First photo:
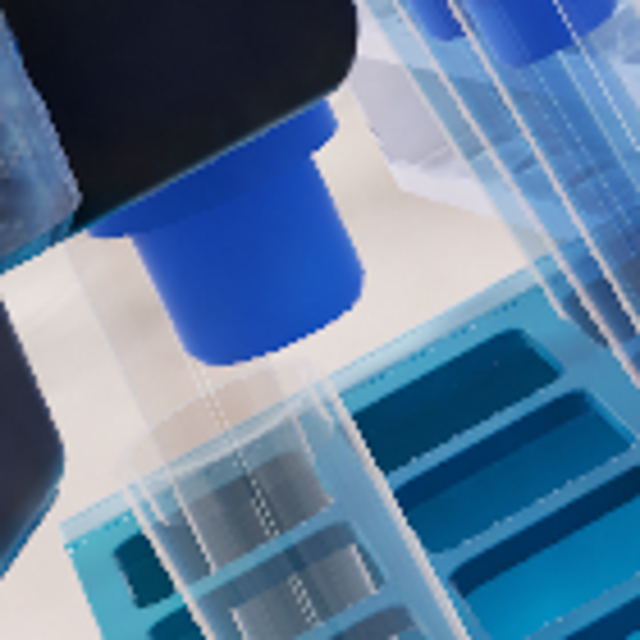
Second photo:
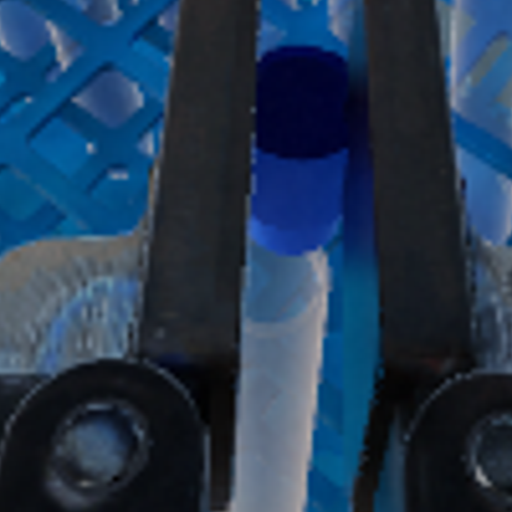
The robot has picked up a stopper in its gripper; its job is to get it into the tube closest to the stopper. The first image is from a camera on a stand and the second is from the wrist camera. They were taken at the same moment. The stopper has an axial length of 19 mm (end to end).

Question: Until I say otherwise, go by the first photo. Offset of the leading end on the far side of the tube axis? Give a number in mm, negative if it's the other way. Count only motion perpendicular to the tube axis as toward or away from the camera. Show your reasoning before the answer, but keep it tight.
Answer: The first photo: leading end at (282, 326), tube at (217, 420)
The second photo: leading end at (291, 215), tube at (270, 273)
Let g be the gap along the axis, d the offset away from the first photo's camera, and s the offset to the right in the first photo
s ≈ 5.1 mm
In the first photo it looks 2.6 mm out along the axis: 0.96 g + 0.29 d = 2.6
In the second photo it looks 1.9 mm across the axis (right is positive): -0.79 d + 0.61 s = 1.9
Solving: g = 2.2 mm, d = 1.5 mm
Answer: 1.5
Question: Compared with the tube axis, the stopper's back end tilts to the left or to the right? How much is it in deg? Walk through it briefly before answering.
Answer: Leading end at (282, 326)
10 mm back along its center line: (198, 146)
If it were straight, that would be at (187, 153)
The difference has a component of 13.0 px to the right
At about 20.36 px/mm, that's 13.0 / 20.36 = 0.6 mm
Its back end leans asin(0.6 / 10) = 3° that way, so its leading end points to the left
Answer: 3° right
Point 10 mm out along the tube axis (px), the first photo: (120, 249)
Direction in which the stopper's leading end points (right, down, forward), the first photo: [0.36, 0.86, 0.35]
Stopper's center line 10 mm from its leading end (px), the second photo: (296, 156)
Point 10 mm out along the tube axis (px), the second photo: (272, 223)
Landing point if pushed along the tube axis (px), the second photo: (290, 227)
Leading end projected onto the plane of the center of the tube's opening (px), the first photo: (303, 364)
